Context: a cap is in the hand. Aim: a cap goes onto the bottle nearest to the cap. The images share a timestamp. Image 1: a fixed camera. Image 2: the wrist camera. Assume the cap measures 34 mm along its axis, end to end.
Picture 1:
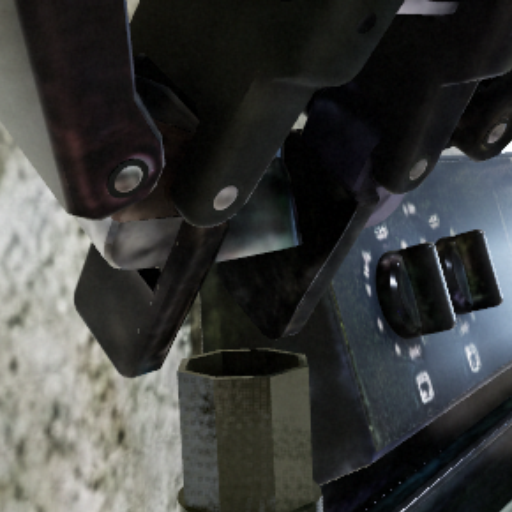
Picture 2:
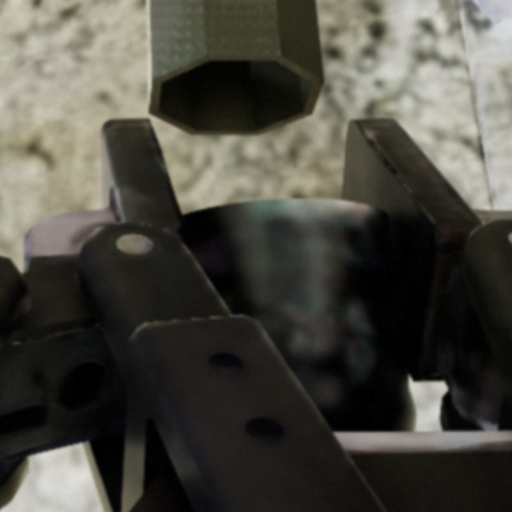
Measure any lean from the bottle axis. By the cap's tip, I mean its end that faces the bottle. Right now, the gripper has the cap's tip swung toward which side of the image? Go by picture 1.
Right
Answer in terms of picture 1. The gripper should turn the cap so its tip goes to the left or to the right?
So the tip goes to the left.
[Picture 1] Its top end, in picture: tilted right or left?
left
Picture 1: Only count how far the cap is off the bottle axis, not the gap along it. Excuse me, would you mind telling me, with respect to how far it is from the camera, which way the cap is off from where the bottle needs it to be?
Too near the camera
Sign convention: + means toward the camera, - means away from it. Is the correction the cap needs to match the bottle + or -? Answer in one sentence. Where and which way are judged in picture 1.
The correction is -.
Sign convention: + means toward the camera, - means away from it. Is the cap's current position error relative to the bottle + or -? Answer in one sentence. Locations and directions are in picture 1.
The error is +.
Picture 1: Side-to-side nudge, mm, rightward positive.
3 mm
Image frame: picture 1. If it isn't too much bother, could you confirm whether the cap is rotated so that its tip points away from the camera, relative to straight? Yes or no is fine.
No
